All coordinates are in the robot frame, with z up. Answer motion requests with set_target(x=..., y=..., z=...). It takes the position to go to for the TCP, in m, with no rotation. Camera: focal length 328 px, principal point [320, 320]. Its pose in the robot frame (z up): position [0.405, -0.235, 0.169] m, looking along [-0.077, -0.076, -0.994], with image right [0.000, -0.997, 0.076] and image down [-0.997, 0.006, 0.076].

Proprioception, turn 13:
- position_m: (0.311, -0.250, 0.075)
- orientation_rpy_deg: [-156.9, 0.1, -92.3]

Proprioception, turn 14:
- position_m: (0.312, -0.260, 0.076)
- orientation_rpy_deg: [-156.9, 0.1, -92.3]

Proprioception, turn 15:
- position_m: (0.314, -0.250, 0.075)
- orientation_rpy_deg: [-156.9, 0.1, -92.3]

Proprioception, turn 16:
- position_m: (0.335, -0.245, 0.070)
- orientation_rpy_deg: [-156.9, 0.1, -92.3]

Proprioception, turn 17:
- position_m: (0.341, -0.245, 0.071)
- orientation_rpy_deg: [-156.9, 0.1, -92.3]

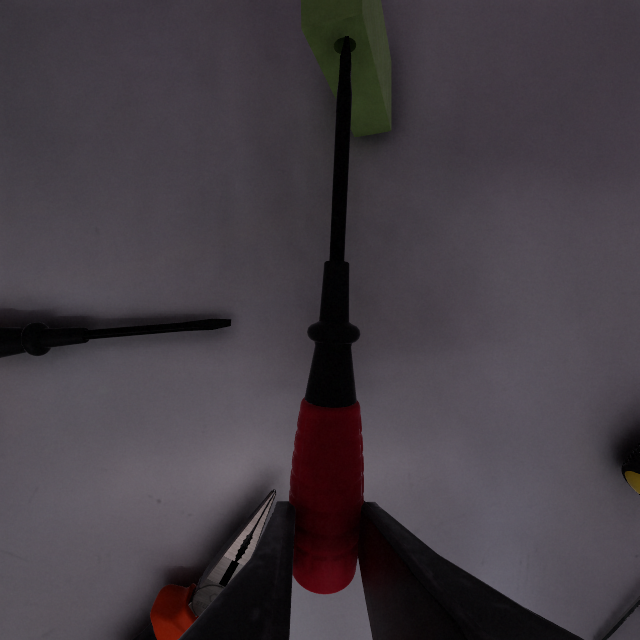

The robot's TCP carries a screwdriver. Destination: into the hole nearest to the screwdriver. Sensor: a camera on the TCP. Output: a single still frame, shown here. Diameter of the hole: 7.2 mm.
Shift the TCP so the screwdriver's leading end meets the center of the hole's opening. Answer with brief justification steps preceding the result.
Now at (0.341, -0.245, 0.071)
Move by (0.003, 0.000, -0.007)
x: 0.341 + 0.003 = 0.344
y: -0.245 + 0.000 = -0.245
z: 0.071 - 0.007 = 0.064
So: set_target(x=0.344, y=-0.245, z=0.064)

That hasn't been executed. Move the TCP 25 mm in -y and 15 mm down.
set_target(x=0.341, y=-0.270, z=0.056)

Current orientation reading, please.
[-156.9, 0.1, -92.3]
